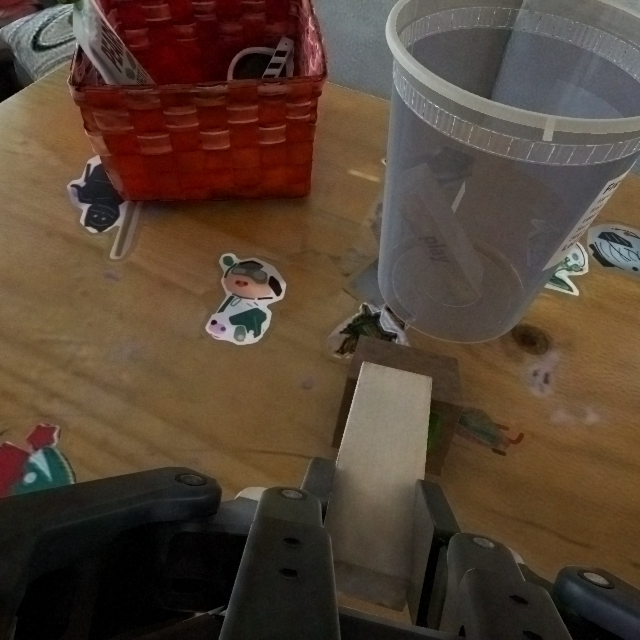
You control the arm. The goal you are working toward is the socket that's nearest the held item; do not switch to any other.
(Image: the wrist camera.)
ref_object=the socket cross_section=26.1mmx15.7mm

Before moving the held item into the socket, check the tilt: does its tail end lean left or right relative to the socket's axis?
left

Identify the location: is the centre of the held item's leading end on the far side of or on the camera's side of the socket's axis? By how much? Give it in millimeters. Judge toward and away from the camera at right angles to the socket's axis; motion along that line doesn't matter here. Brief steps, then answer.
Leading end at (393, 383), socket at (399, 423)
Gap along the axis ≈ 4.6 mm
Pushed straight in, it lands at (394, 378)
Its miss has a component of 44.6 px towards the camera
Scale that way ≈ 2.45 px/mm
Offset = 44.6 / 2.45 = 18.2 mm
Answer: camera's side, 18.2 mm

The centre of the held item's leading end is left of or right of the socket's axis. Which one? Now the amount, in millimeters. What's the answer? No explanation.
left, 3.5 mm

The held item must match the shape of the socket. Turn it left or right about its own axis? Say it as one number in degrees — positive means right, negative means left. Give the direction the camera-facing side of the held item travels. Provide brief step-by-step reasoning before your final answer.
Across its leading end, its midline runs from (359, 375) to (428, 391)
Matched to the socket, that would run from (359, 374) to (428, 392)
So it's rolled about 1° left
Answer: 1

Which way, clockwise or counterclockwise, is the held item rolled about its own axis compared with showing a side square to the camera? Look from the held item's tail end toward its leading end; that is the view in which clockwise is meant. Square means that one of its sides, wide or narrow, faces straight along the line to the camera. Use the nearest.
clockwise

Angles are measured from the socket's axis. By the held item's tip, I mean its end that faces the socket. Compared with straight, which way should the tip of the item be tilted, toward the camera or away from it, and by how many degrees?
Away from the camera, 13°

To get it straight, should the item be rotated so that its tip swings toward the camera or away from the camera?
Away from the camera

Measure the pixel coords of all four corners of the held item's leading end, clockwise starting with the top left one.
(362, 360), (432, 376), (423, 406), (356, 390)

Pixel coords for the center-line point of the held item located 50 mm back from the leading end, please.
(373, 497)

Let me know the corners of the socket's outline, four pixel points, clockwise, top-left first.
(369, 396), (439, 414), (428, 450), (360, 432)

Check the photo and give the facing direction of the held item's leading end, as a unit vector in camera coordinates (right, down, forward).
[0.22, -0.53, 0.82]

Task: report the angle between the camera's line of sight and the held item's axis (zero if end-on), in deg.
39°
